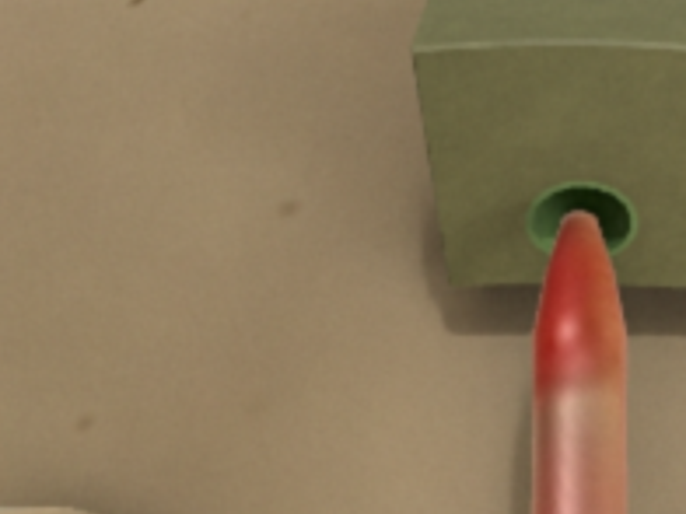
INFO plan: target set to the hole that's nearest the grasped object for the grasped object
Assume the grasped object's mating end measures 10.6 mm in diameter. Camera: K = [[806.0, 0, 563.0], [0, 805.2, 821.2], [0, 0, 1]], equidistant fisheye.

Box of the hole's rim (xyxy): [532, 186, 631, 257]
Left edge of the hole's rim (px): (531, 224)
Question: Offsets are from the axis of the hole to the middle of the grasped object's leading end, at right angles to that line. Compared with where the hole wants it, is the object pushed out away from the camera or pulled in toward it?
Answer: Pulled in
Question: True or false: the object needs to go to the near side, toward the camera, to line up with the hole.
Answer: False
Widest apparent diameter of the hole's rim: 99 px
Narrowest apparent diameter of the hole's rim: 71 px
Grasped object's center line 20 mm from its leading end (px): (579, 344)
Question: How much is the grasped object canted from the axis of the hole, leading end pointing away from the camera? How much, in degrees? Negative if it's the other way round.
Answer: -8
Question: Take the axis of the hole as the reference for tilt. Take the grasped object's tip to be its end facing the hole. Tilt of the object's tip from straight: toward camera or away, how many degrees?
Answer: Toward, 8°
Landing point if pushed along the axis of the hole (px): (579, 188)
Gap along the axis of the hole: 8.0 mm
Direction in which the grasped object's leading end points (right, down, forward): [0.01, -1.00, 0.02]
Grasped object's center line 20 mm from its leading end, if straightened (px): (580, 328)
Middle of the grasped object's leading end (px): (579, 222)
